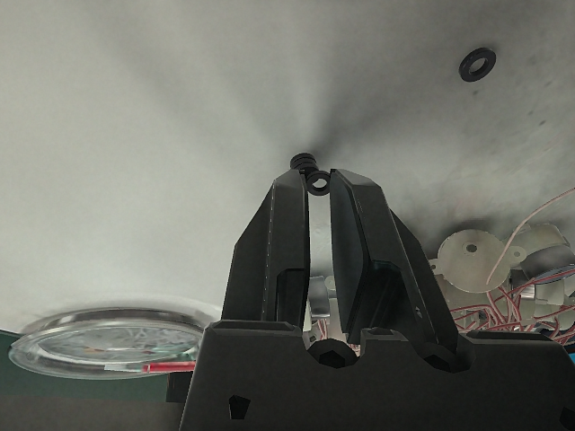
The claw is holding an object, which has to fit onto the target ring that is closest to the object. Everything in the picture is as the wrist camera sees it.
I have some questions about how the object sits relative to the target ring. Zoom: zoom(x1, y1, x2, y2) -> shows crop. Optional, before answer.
zoom(250, 120, 350, 220)
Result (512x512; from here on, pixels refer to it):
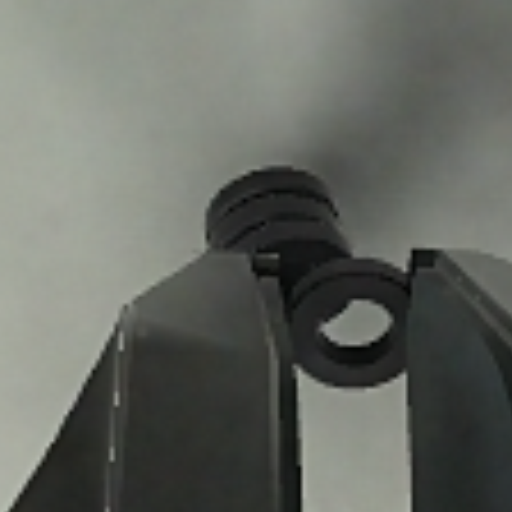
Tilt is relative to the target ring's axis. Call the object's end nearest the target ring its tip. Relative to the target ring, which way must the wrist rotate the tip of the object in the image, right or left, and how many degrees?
Left, 5.4 degrees
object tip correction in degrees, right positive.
-5.4
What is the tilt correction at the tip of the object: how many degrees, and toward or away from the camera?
15.1° toward the camera
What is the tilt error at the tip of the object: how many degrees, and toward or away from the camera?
15.1° away from the camera
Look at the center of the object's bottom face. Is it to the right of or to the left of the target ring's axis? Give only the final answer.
right
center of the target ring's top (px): (291, 291)
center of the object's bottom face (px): (354, 315)
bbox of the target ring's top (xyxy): [223, 241, 360, 337]
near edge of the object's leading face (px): (343, 255)
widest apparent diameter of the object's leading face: 143 px
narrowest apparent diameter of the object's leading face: 118 px
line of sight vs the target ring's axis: 48.1 degrees
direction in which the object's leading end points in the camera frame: [0.03, -0.65, 0.76]
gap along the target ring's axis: 3.0 mm
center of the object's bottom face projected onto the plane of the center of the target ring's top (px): (346, 281)
